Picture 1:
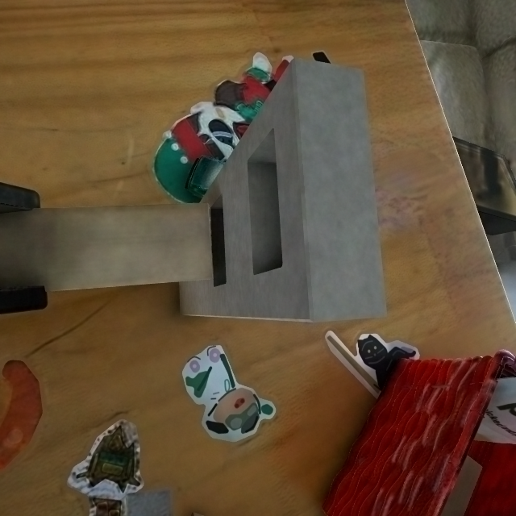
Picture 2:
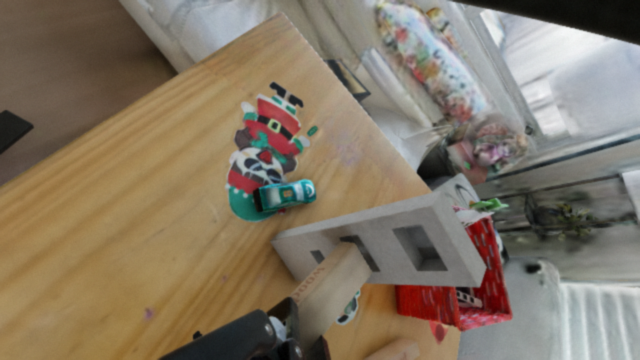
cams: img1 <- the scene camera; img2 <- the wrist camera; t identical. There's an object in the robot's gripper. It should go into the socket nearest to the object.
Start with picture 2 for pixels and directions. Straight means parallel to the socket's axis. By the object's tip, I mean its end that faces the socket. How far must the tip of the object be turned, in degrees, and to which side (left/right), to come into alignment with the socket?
2 degrees, left
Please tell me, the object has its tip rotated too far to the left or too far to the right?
Too far to the right.
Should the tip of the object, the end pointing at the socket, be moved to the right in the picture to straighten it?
No
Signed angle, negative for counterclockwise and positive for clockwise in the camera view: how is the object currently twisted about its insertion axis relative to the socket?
6°
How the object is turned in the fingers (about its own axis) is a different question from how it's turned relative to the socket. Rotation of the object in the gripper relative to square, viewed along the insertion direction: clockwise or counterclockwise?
Clockwise
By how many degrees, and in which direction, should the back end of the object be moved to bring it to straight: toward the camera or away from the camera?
7°, toward the camera
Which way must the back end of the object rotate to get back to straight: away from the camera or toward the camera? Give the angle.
Toward the camera, 7°
